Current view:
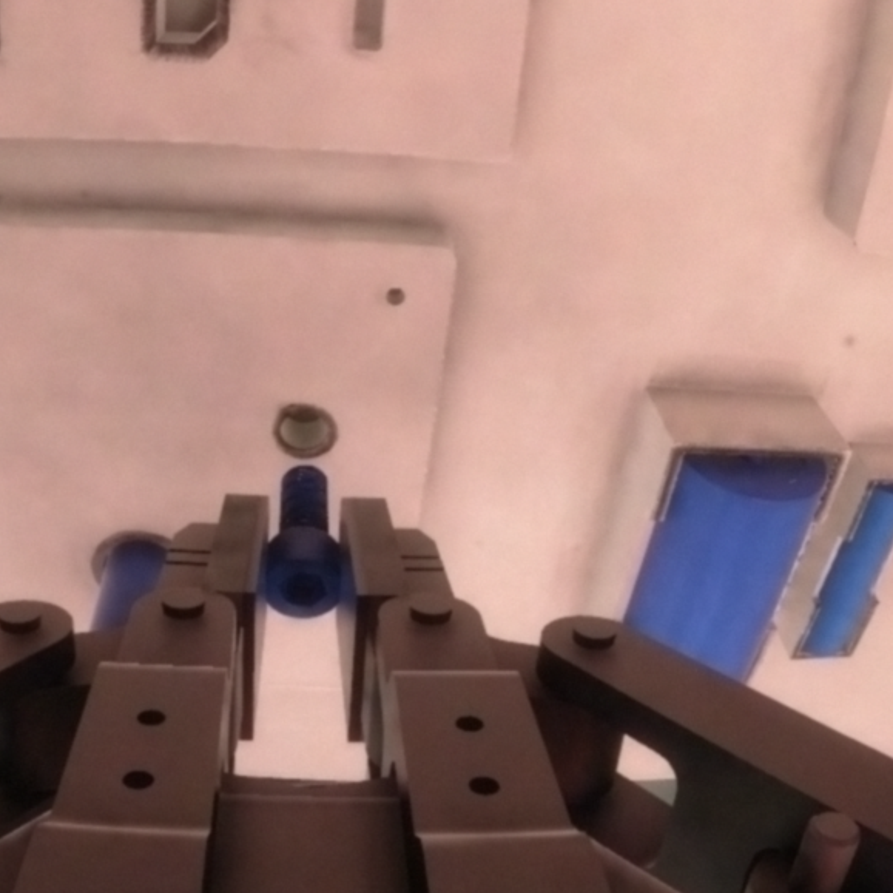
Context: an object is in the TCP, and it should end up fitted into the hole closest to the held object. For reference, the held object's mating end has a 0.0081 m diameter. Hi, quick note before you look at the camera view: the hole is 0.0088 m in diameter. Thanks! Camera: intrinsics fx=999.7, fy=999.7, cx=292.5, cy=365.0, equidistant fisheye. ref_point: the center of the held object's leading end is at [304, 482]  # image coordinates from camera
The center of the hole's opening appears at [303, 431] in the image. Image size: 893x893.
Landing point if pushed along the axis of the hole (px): [305, 432]
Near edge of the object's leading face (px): [305, 463]

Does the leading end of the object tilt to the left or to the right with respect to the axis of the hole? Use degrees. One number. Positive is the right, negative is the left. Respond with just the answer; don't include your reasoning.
0

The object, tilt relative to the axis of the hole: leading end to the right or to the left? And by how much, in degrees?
0 deg
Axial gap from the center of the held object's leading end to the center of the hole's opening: 15.9 mm
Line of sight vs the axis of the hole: 33 deg
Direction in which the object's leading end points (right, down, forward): [0.02, -0.49, 0.87]
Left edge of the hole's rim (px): [280, 430]
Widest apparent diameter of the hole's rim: 46 px
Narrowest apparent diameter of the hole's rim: 39 px

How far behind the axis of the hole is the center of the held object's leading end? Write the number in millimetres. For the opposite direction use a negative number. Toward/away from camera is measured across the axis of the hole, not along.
0.1
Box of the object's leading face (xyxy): [281, 463, 327, 500]
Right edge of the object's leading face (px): [327, 482]
